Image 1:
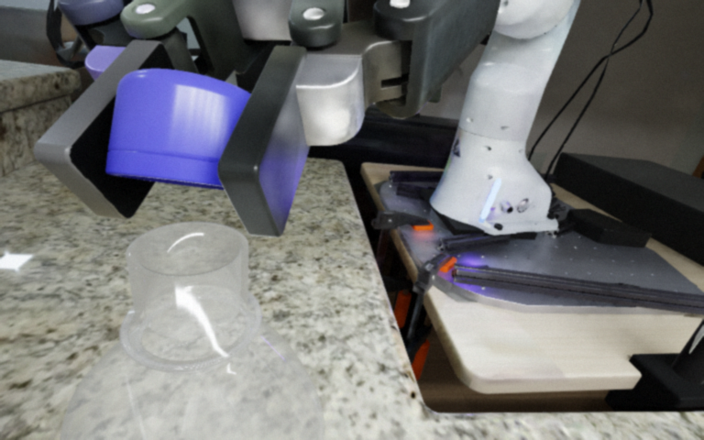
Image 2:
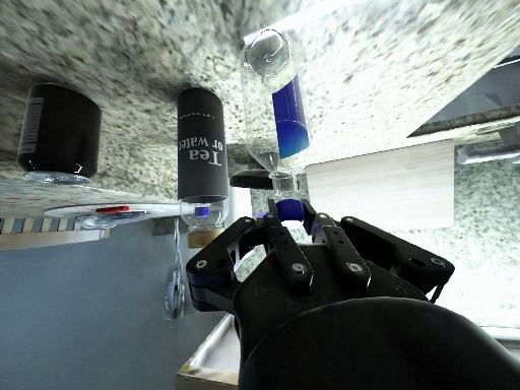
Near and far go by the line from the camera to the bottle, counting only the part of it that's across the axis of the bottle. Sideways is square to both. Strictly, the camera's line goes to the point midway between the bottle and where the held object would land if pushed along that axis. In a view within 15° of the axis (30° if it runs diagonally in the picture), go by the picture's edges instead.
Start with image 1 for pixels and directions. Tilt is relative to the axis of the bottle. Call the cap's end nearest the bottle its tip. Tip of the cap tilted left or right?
Left

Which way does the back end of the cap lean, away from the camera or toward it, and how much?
Away from the camera, 24 degrees.

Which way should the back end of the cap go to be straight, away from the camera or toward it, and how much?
Toward the camera, 24 degrees.

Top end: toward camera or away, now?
away

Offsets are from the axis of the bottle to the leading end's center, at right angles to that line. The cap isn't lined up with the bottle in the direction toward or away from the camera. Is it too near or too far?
Too far

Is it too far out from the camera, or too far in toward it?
Too far out from the camera, 2 mm.

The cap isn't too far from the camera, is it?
Yes, it is.
